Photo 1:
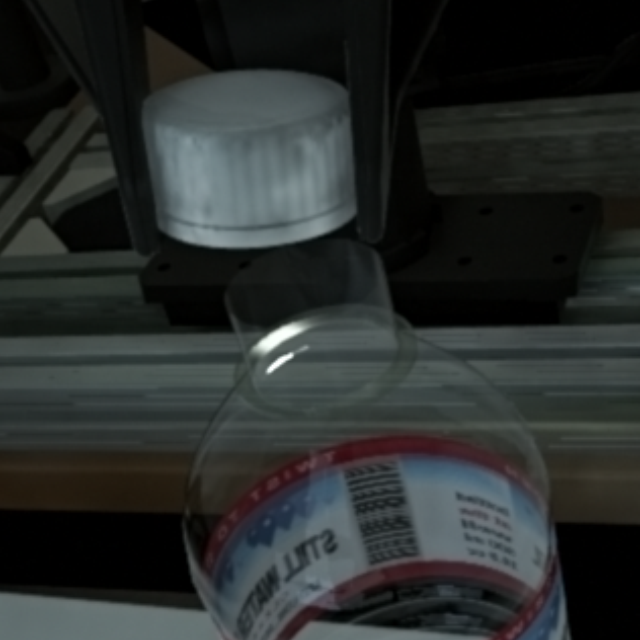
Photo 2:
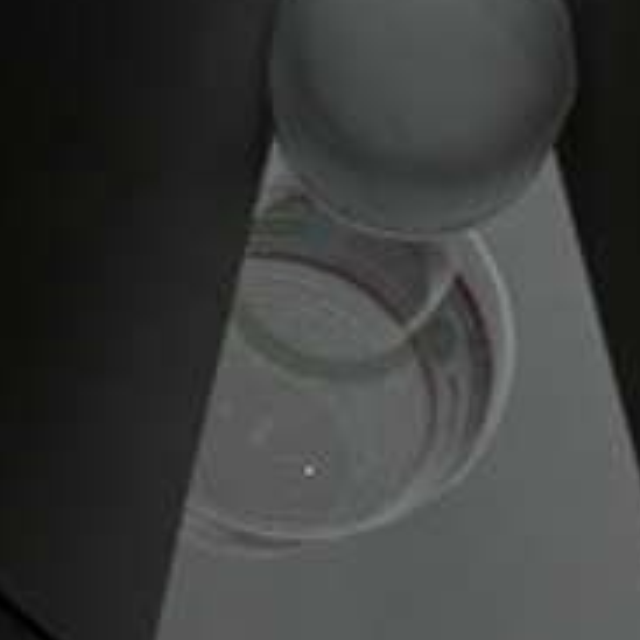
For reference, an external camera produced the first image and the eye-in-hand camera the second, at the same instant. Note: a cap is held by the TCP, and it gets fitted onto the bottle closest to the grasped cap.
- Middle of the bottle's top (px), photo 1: [324, 355]
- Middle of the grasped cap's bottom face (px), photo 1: [257, 206]
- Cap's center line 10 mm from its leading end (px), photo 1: [249, 132]
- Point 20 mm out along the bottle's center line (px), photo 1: [292, 241]
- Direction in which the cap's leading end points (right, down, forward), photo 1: [0.03, 0.78, 0.63]
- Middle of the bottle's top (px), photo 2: [336, 269]
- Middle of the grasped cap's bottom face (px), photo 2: [413, 109]
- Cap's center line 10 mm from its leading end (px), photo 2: [421, 63]
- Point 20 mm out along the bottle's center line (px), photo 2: [366, 205]
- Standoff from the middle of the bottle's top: 30 mm
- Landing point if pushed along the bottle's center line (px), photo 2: [359, 223]
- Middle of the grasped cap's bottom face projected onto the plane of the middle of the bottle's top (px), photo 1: [309, 384]
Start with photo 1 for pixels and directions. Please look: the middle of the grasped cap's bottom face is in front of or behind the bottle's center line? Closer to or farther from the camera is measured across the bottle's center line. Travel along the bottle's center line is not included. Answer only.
In front
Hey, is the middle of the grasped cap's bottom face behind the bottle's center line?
No
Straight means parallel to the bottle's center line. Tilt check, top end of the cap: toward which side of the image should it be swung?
Left
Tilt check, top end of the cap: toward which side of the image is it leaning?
Right
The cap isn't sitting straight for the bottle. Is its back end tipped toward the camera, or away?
Away
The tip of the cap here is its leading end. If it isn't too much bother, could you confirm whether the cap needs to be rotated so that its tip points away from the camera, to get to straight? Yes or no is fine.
Yes
